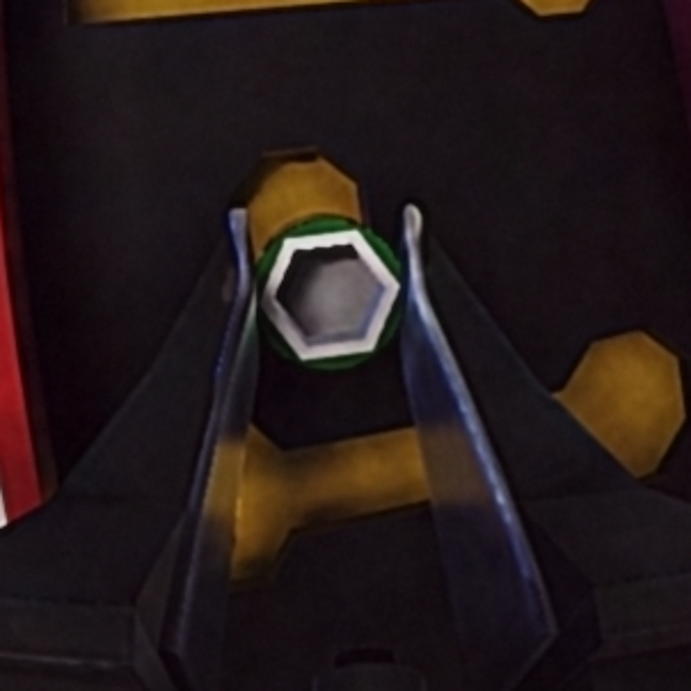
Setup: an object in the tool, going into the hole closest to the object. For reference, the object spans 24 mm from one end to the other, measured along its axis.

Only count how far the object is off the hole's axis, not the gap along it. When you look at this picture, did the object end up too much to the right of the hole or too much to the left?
right
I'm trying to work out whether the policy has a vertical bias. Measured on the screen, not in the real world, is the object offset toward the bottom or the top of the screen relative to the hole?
Bottom
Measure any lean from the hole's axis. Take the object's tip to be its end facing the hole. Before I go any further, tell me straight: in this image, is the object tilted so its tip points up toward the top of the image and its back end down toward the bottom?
Yes
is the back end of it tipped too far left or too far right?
left
